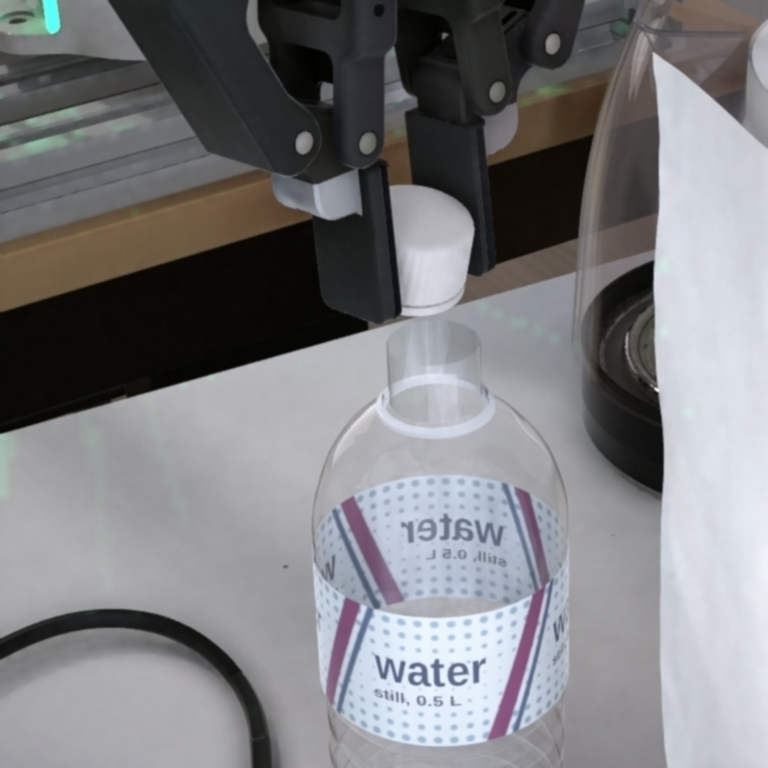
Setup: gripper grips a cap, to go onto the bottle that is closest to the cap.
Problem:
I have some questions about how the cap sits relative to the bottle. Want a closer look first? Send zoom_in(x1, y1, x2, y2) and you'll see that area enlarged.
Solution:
zoom_in(270, 190, 520, 440)
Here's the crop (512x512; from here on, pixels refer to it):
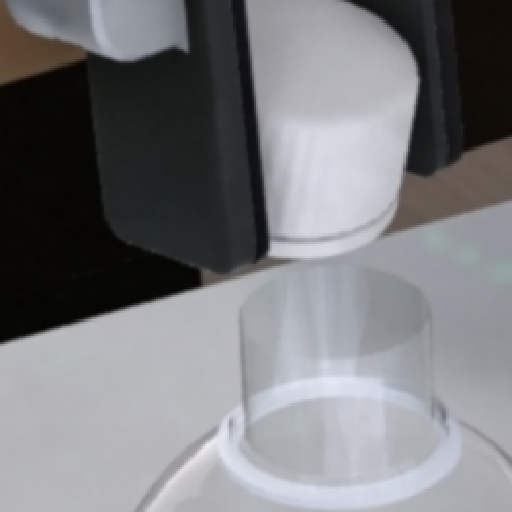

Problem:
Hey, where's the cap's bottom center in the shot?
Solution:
x=278, y=183

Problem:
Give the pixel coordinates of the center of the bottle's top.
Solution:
x=334, y=311

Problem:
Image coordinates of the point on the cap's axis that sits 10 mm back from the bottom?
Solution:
x=290, y=113

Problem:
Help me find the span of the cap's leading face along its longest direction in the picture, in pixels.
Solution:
241

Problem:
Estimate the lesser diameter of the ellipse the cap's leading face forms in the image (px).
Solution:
143

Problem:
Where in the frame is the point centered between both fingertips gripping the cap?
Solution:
x=289, y=197

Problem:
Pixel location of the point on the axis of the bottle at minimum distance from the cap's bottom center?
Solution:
x=330, y=195

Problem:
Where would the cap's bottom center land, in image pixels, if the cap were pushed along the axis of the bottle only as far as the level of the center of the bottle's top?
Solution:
x=282, y=299

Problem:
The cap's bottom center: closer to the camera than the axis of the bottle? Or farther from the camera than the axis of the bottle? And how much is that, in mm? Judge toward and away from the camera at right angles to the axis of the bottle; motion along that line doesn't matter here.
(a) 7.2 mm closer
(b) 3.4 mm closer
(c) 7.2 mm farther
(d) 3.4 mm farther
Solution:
d

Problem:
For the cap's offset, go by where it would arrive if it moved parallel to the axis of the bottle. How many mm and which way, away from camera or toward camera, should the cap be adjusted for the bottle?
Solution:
3.4 mm toward the camera.

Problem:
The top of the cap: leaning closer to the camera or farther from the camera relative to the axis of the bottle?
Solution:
closer

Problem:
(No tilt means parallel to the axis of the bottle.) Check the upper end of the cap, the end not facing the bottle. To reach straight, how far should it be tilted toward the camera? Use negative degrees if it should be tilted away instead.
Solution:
-9.6°

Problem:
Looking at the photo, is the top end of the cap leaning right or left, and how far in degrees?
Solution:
Right, 9.8°

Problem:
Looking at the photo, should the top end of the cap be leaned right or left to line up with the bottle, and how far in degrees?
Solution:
Left, 9.8°

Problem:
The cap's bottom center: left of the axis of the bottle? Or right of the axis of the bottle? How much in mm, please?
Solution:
5.8 mm left

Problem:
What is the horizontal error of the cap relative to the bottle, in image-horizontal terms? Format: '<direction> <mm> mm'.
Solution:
left 5.8 mm

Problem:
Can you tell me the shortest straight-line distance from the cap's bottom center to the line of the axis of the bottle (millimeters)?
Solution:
6.7
